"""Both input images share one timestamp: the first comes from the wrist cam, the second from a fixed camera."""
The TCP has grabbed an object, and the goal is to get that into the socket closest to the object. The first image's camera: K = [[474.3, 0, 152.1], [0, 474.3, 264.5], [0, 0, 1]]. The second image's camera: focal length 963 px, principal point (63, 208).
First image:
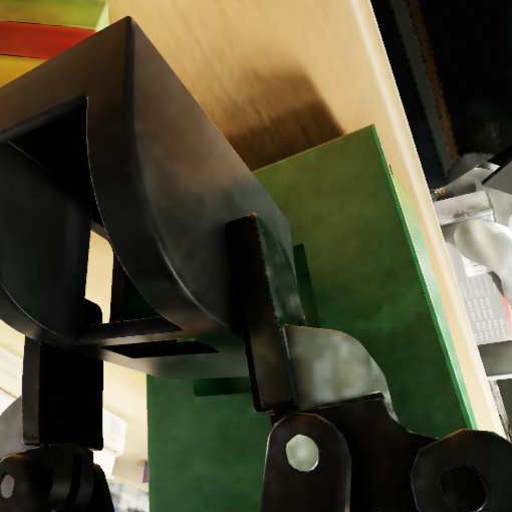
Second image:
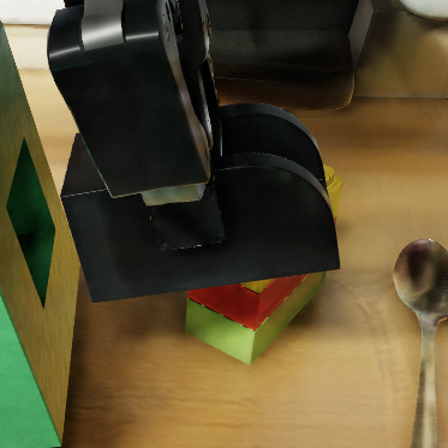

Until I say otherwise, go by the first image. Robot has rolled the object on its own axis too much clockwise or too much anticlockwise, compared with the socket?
clockwise

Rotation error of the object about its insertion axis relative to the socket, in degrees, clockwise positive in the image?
+3

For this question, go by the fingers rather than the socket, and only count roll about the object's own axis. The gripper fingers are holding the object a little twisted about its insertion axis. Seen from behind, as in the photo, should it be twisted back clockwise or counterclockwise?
Counterclockwise

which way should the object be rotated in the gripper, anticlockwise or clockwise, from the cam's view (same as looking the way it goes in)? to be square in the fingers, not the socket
anticlockwise

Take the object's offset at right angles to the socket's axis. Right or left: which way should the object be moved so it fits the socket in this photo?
left
